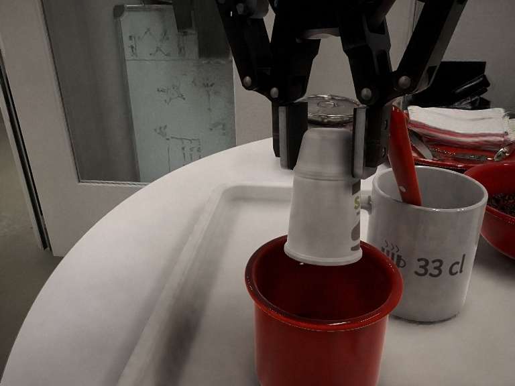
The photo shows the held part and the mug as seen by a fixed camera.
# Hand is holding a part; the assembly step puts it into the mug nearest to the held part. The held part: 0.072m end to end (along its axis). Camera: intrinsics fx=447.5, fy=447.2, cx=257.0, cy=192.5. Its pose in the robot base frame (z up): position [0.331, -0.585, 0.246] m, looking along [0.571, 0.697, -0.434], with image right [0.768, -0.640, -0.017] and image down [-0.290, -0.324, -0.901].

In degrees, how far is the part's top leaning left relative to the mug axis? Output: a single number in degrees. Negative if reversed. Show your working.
Bottom at (322, 252)
50 mm back along its center line: (327, 168)
If it were straight, that would be at (326, 174)
The difference has a component of 0.2 px right
At about 1.82 px/mm, that's 0.2 / 1.82 = 0.1 mm
Its top leans asin(0.1 / 50) = 0° that way
Answer: 0

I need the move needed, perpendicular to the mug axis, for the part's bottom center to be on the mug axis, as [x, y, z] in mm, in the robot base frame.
[-3.5, -4.1, 0.0]

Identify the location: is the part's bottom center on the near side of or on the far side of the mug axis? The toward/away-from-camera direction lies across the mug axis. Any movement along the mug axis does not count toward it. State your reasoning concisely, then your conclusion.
Bottom at (322, 252), mug at (322, 271)
Gap along the axis ≈ 10.3 mm
Pushed straight in, it lands at (321, 266)
Its miss has a component of 5.3 px to the far side
Scale that way ≈ 0.98 px/mm
Offset = 5.3 / 0.98 = 5.4 mm
Answer: Far side

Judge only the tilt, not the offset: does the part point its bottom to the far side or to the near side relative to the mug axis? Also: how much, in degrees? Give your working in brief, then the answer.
If it were straight, the part would be seen about 57° from end-on
It's seen about 71° from end-on
Its top leans 71 - 57 = 14° to the far side, so its bottom points to the near side
Answer: Near side, 14 degrees

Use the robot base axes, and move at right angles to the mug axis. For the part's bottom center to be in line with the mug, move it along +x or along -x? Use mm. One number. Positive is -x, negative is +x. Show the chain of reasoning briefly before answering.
Move right ≈ 0.8 mm, along [0.66, -0.76, 0.00]
Move to the far side ≈ -5.4 mm, along [0.76, 0.66, 0.00]
x: 0.8 × 0.66 + -5.4 × 0.76 = -3.6 mm
Answer: +3.6

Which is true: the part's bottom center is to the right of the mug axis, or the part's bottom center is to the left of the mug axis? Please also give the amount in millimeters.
Left, 0.8 mm

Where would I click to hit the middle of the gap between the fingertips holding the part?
(328, 172)

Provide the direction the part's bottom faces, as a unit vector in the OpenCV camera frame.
[-0.02, 0.98, 0.21]

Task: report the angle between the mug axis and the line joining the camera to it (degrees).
55 degrees

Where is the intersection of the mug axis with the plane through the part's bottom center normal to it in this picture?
(323, 257)
